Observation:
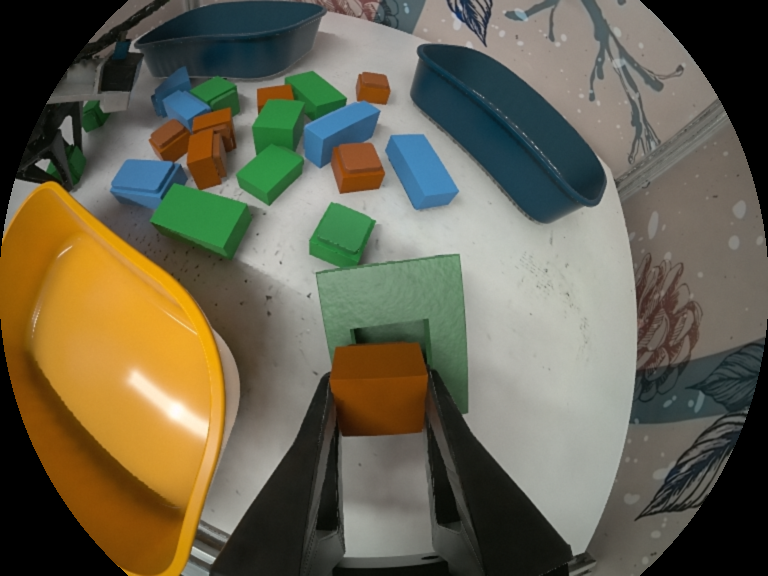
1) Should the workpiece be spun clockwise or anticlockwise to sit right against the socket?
anticlockwise
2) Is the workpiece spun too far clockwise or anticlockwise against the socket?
clockwise
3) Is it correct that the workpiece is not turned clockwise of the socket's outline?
No
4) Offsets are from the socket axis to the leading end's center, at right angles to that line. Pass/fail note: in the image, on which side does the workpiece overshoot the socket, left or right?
Left
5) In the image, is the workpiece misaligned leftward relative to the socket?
Yes
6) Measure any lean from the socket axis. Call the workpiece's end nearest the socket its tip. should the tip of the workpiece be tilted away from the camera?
yes
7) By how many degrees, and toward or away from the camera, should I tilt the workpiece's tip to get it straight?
16 degrees, away from the camera.
